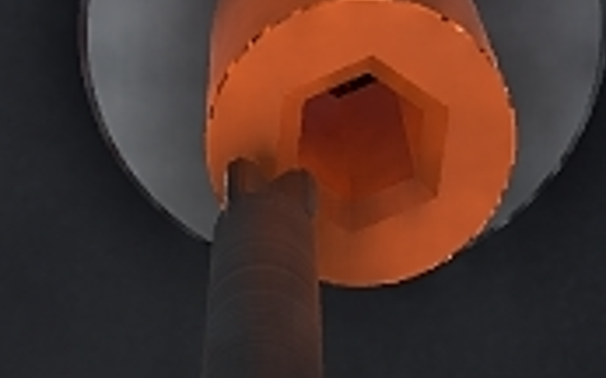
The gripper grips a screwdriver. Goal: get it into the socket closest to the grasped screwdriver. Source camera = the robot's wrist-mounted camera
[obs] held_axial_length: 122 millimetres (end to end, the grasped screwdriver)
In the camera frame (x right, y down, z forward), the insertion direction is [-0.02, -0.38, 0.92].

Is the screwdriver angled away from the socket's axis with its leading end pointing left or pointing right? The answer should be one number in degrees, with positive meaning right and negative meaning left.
1

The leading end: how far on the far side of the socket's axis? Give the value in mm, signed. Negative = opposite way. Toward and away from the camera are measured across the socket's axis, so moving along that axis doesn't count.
3.9

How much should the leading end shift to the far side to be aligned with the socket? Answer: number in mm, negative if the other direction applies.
-3.9

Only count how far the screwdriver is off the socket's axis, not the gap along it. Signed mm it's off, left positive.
9.0 mm

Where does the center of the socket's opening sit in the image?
[361, 146]

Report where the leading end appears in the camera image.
[265, 196]

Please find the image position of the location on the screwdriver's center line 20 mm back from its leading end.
[263, 288]

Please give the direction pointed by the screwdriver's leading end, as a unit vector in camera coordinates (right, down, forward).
[0.00, -0.38, 0.92]

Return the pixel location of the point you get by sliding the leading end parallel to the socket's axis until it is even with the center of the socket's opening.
[265, 195]

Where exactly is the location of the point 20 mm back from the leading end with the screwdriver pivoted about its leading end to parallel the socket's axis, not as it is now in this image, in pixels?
[267, 288]
